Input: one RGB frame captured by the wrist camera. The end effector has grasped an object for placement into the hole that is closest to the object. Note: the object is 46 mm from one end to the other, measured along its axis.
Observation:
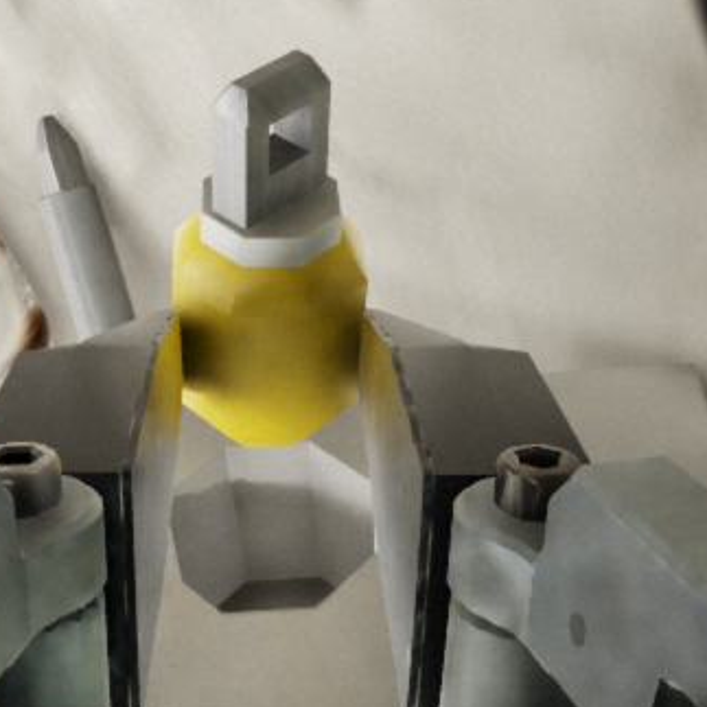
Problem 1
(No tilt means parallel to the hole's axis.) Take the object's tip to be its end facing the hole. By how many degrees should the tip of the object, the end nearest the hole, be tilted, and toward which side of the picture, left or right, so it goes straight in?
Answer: 7° to the right

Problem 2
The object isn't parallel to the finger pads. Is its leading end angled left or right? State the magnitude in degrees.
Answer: 1° left

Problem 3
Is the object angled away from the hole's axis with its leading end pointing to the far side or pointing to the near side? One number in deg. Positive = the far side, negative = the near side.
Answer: 0

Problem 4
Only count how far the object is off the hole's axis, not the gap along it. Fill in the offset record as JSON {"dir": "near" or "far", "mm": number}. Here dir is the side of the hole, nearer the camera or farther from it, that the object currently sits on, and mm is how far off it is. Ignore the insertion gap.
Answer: {"dir": "far", "mm": 8}

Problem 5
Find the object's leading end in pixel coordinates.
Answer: (265, 417)

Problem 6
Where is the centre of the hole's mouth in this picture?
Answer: (267, 523)

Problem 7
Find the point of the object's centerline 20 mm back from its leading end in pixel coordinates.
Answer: (268, 284)

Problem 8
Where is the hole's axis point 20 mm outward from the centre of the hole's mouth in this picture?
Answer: (251, 404)

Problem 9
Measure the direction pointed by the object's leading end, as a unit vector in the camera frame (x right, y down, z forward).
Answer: [0.08, 0.69, 0.72]

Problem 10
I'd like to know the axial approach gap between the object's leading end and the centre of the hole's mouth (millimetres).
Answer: 9

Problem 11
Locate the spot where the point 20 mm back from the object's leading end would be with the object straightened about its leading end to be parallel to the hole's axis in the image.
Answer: (247, 286)

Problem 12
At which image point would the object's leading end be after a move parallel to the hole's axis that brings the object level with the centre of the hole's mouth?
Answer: (272, 471)
